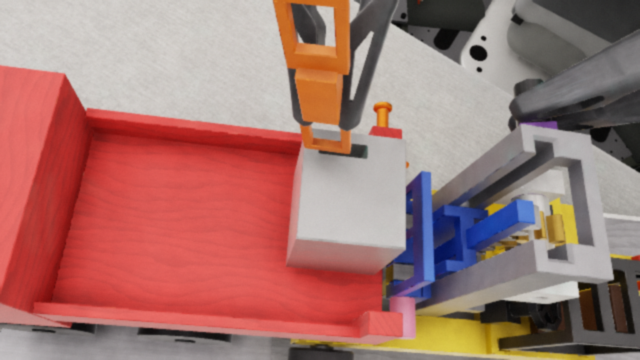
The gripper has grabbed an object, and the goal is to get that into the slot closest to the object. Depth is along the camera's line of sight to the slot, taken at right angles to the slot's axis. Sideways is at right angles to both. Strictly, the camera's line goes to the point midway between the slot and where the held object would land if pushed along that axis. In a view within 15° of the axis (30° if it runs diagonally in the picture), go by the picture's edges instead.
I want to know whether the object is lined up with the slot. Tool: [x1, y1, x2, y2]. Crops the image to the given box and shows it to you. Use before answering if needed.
[250, 40, 420, 210]
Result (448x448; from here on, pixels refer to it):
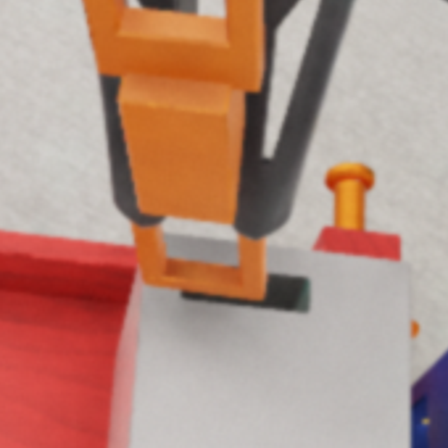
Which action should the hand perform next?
Swing the object's tail end 11° right and 4° farther from the camera, pivoting on its lower end. Twist it 6° counterclockwise, as seen from its tail end. Move the object 5.1 mm right and 6.0 mm farther from the camera. Then slide it straight in.
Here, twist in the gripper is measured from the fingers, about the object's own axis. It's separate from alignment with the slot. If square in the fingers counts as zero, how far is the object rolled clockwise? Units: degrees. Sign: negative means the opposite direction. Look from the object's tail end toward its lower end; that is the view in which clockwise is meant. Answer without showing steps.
+1
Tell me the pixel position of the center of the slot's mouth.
(246, 288)
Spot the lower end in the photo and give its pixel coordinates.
(204, 282)
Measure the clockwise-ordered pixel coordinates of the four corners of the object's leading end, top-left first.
(147, 264), (267, 280), (263, 302), (143, 285)
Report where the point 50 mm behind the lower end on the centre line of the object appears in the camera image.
(178, 48)
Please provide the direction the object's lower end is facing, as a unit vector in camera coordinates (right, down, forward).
[0.06, 0.36, 0.93]
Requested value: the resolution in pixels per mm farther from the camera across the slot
6.8
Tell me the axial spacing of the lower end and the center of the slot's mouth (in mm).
9.2 mm
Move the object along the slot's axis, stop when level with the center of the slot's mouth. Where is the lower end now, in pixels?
(194, 312)
